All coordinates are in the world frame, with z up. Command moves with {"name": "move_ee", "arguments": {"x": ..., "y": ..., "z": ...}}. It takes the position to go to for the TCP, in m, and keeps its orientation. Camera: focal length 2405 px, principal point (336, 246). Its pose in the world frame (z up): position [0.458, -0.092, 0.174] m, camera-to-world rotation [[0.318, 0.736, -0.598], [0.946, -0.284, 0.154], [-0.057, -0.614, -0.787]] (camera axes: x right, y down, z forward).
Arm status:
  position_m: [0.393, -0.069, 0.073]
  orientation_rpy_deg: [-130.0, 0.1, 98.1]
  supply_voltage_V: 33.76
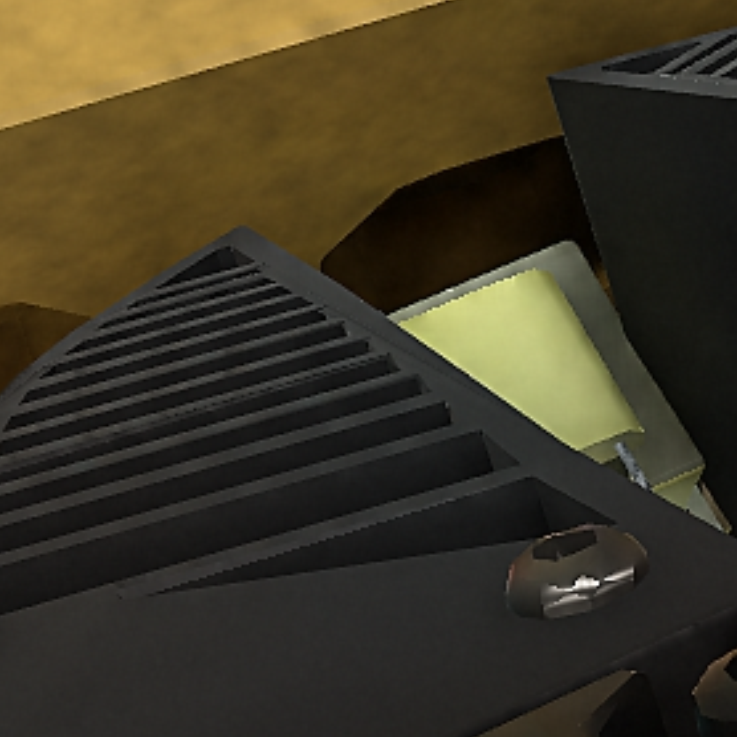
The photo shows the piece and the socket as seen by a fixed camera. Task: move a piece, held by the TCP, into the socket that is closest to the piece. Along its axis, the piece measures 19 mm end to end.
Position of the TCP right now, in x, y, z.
[0.393, -0.069, 0.073]
